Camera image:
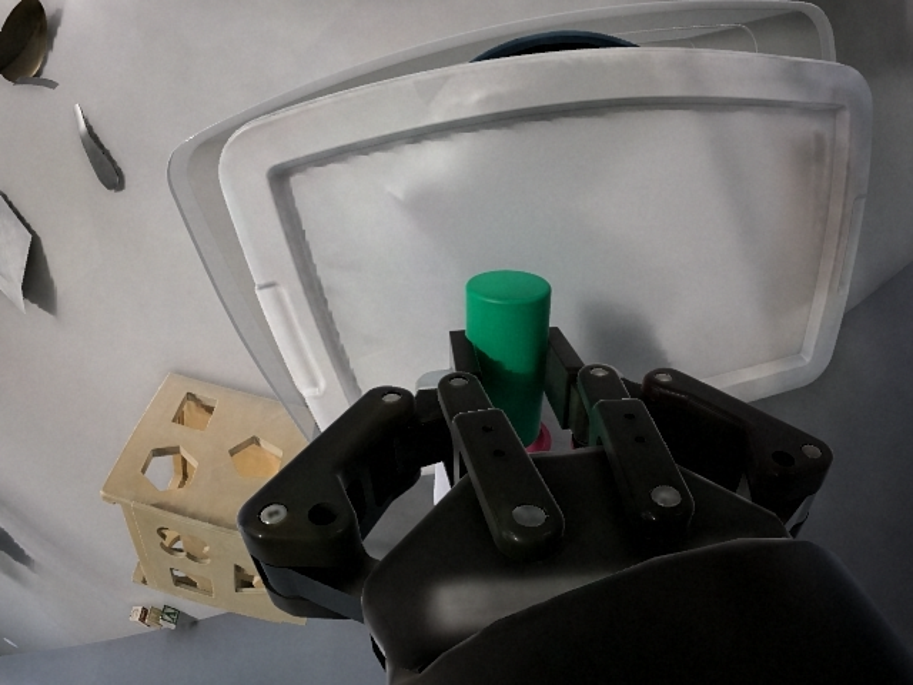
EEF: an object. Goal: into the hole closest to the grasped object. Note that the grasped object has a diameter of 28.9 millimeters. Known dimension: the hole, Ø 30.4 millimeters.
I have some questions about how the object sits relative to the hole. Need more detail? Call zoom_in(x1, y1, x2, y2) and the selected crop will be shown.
zoom_in(390, 250, 680, 540)
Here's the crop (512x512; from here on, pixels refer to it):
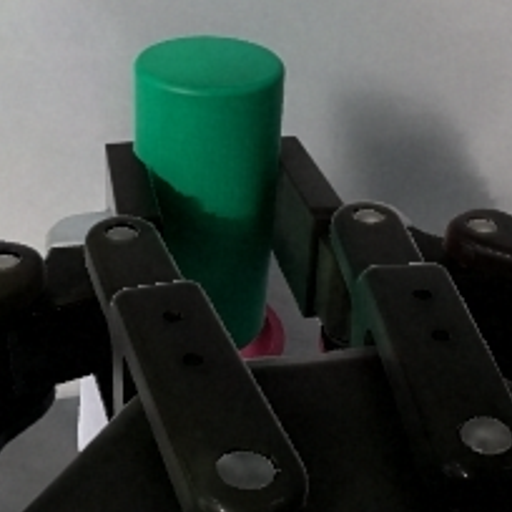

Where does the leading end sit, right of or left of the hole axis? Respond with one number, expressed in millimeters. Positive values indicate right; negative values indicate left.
-2.2

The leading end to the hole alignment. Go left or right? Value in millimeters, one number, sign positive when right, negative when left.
2.2

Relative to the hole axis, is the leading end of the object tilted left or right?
Right

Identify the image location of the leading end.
(200, 318)

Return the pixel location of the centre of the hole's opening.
(208, 328)

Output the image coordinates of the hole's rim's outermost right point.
(273, 340)

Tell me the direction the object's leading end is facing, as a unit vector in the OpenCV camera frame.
[0.02, 0.88, 0.48]

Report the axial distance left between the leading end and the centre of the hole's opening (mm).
2.8 mm

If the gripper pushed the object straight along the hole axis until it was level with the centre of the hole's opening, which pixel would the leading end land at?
(198, 327)

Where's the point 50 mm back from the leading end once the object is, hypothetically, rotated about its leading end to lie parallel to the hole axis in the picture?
(234, 123)
